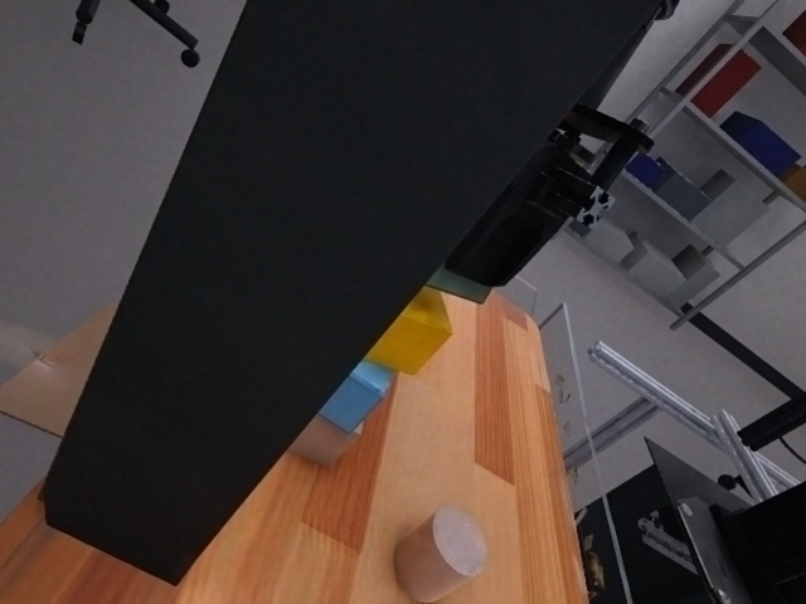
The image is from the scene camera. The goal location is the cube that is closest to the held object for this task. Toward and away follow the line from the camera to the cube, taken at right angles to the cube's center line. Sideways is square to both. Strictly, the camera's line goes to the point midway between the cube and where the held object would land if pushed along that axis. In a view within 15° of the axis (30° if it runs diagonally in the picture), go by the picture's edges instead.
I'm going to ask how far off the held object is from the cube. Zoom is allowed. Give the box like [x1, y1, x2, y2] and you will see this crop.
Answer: [330, 220, 490, 380]
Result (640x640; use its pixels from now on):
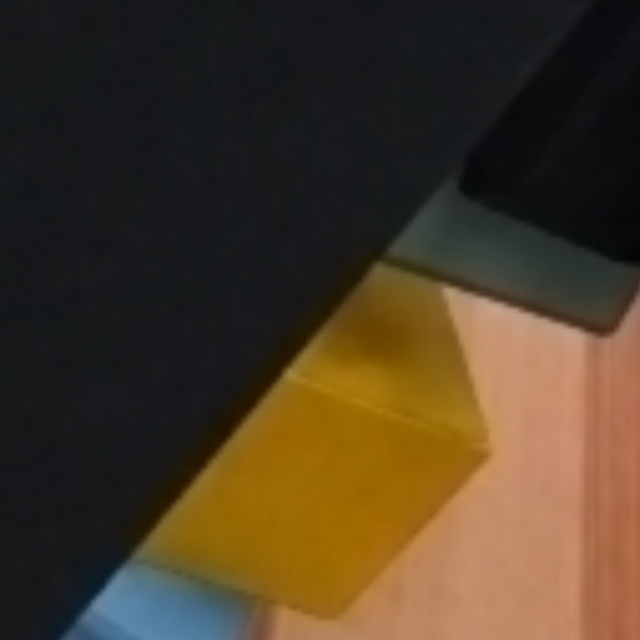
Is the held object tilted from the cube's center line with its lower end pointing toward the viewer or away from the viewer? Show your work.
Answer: If it were straight, the held object would be seen about 65° from end-on
It's seen about 74° from end-on
Its upper end leans 74 - 65 = 9° away from the viewer, so its lower end points toward the viewer
Answer: Toward
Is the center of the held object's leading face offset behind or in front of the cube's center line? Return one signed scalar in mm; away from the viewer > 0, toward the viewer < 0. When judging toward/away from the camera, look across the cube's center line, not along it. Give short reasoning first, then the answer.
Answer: Lower end at x=438, y=238, cube at x=365, y=314
Gap along the axis ≈ 11.1 mm
Pushed straight on, it lands at x=374, y=312
Its miss has a component of 8.3 px away from the viewer
Scale that way ≈ 4.57 px/mm
Offset = 8.3 / 4.57 = 1.8 mm
Answer: 1.8
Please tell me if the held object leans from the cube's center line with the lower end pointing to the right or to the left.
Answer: Right
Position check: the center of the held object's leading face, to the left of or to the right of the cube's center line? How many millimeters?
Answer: 0.6 mm right
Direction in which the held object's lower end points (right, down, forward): [-0.42, 0.84, 0.34]
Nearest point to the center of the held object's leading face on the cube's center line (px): x=429, y=240
